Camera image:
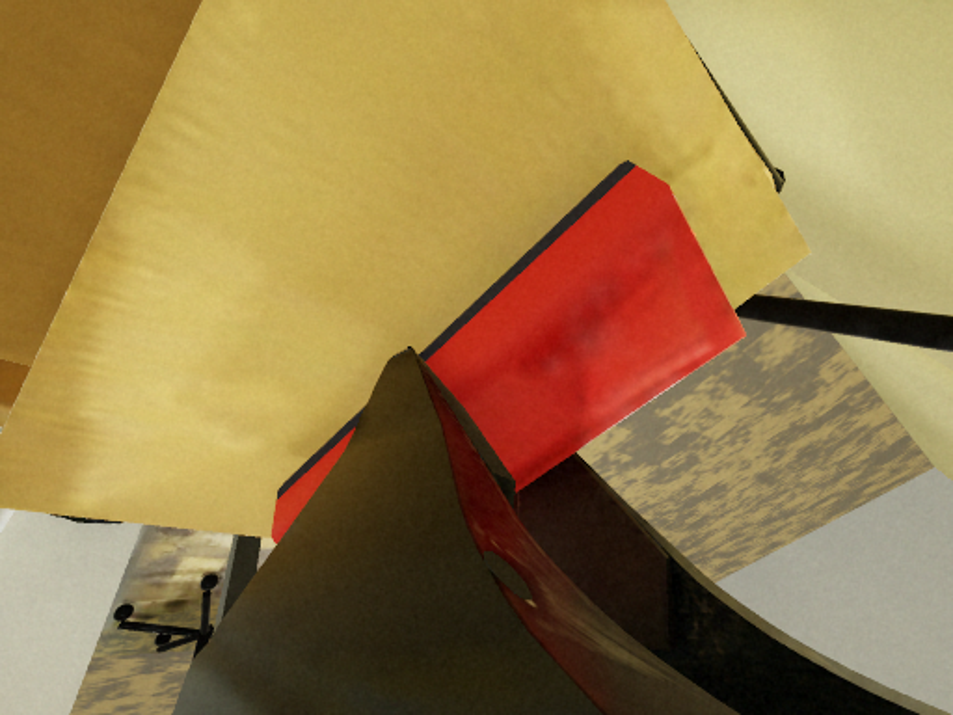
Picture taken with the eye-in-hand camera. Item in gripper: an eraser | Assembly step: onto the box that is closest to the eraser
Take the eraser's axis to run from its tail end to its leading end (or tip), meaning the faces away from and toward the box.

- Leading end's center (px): [478, 390]
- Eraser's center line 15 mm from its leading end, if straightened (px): [490, 425]
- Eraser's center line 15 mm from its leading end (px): [489, 425]
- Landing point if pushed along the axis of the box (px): [471, 371]

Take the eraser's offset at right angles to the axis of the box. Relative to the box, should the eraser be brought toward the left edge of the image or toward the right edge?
It should be brought toward the left edge.

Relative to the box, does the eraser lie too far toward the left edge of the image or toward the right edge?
It lies too far toward the right edge.

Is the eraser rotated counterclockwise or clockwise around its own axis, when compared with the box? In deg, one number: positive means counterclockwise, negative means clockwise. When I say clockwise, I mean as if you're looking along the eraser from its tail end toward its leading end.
-1.3

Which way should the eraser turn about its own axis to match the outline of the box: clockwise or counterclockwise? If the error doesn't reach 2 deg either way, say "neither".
neither

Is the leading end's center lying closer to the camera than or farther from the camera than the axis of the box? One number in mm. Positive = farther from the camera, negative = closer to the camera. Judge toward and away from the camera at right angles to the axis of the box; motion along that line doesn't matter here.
6.9

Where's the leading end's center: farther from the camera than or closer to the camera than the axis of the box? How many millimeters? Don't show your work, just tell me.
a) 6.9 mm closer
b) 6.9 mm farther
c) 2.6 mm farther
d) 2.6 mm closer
b
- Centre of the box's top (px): [417, 370]
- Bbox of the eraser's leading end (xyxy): [284, 162, 697, 510]
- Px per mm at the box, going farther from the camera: 2.2

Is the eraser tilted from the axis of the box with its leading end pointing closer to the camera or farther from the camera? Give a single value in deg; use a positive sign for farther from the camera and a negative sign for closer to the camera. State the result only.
0.0

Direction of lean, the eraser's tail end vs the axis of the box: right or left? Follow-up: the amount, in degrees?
1.1 deg left
